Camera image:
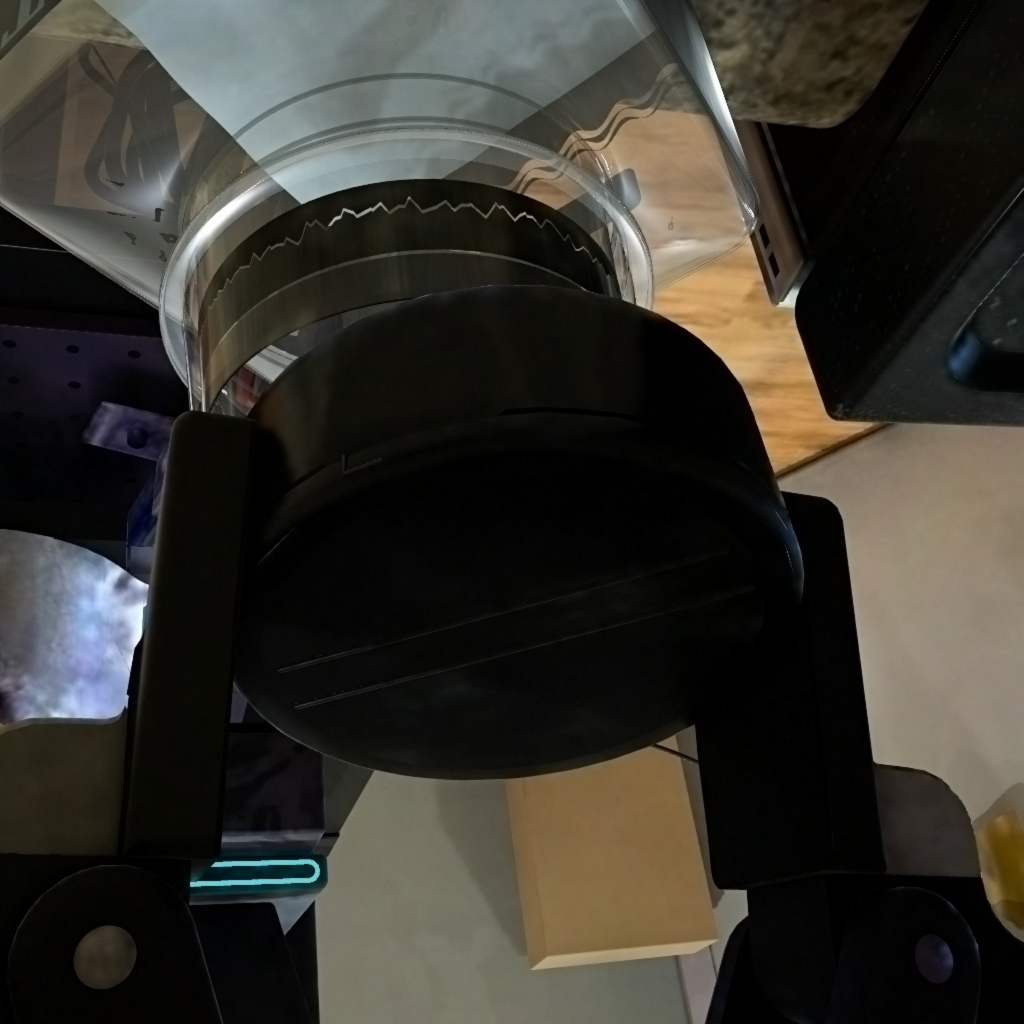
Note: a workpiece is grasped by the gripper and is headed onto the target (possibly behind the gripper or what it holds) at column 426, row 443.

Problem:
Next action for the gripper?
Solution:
Swing the workpiece's rear end 10° further from the camera, pivoting on its leading end. Shift the workpiece 6.7 mm to the left. Then slide it straight on.
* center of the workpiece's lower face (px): (497, 492)
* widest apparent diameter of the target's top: 461 px
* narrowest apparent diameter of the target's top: 263 px
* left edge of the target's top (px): (197, 472)
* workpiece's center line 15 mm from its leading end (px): (511, 607)
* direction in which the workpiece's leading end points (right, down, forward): [-0.10, -0.75, 0.65]
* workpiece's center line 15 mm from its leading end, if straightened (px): (516, 621)
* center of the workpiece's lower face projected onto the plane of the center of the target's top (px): (489, 438)
